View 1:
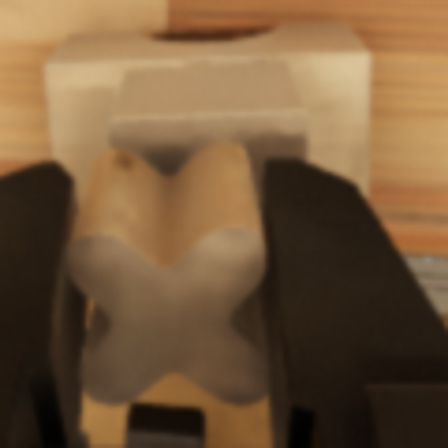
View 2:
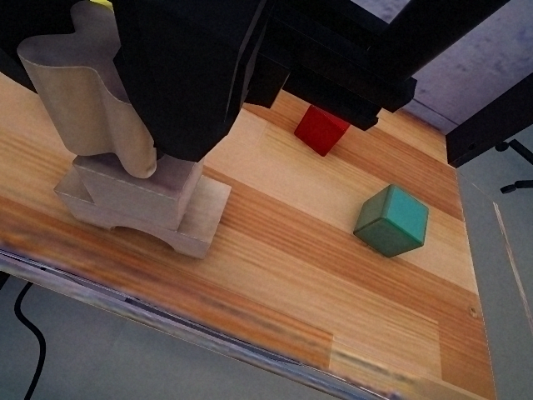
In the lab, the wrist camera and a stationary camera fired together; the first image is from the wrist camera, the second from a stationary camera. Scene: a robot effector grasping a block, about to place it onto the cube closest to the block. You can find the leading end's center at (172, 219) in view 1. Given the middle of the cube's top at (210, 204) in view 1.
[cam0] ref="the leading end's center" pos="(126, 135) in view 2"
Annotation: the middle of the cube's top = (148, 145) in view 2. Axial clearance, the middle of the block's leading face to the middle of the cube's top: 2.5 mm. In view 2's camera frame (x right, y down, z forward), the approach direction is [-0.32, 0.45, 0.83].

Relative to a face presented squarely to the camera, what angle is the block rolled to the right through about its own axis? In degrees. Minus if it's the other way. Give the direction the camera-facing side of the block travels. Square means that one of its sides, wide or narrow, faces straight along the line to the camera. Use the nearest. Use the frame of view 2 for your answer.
-33
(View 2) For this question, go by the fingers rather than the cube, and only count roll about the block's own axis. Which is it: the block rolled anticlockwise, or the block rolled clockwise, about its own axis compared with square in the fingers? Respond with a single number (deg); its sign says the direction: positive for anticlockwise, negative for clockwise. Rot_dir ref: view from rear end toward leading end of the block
2
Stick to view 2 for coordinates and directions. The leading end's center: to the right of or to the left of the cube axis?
Left
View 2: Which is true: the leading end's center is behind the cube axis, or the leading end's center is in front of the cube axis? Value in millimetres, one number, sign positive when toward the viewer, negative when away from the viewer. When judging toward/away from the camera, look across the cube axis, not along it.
-2.1
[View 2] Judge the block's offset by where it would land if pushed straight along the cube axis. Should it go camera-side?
Yes.
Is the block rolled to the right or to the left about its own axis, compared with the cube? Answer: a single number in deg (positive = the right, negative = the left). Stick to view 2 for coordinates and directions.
0
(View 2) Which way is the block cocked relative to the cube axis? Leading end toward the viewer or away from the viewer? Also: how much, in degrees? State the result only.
1° away
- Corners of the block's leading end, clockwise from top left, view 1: (88, 148), (248, 140), (255, 287), (102, 292)
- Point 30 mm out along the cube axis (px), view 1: (212, 310)
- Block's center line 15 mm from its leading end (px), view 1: (171, 268)
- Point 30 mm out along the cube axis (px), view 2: (139, 57)
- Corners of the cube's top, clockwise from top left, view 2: (123, 96), (210, 132), (178, 201), (68, 162)
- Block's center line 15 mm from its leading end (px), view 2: (120, 96)
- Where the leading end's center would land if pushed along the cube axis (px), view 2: (127, 141)
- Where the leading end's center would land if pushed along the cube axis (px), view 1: (173, 212)
